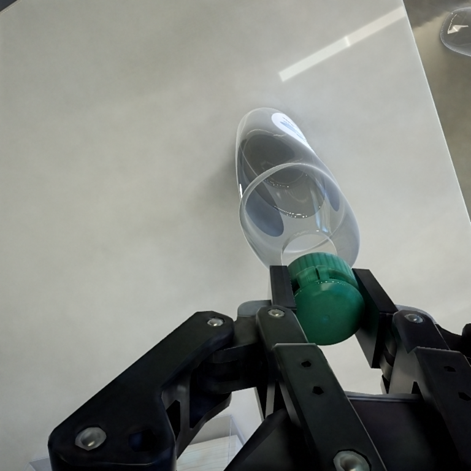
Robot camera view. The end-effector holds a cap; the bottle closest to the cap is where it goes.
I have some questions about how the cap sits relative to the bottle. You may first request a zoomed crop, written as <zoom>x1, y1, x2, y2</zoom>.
<zoom>230, 220, 380, 370</zoom>
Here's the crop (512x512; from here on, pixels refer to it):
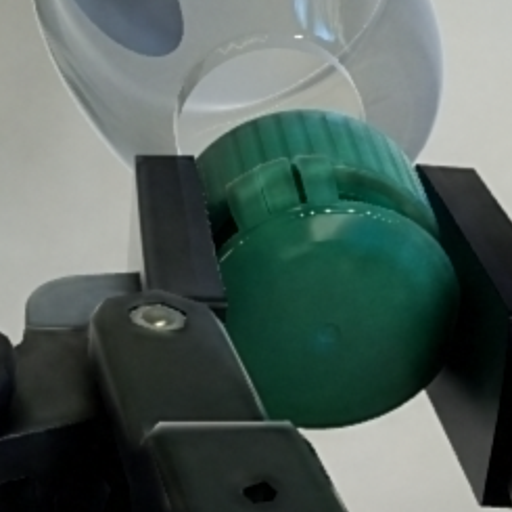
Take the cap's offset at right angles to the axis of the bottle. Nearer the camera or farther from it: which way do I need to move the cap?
Nearer the camera.
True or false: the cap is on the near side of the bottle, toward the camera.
False
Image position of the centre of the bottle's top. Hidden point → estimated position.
[265, 118]
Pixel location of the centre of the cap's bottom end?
[296, 220]
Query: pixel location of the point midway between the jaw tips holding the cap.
[290, 236]
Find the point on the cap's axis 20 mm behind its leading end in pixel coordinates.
[325, 321]
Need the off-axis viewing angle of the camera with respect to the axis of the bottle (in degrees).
28°
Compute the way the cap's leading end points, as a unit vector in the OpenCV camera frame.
[0.02, -0.42, 0.91]
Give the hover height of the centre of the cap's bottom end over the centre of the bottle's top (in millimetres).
14 mm
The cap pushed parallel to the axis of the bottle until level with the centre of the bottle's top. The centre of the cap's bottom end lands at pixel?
[278, 160]
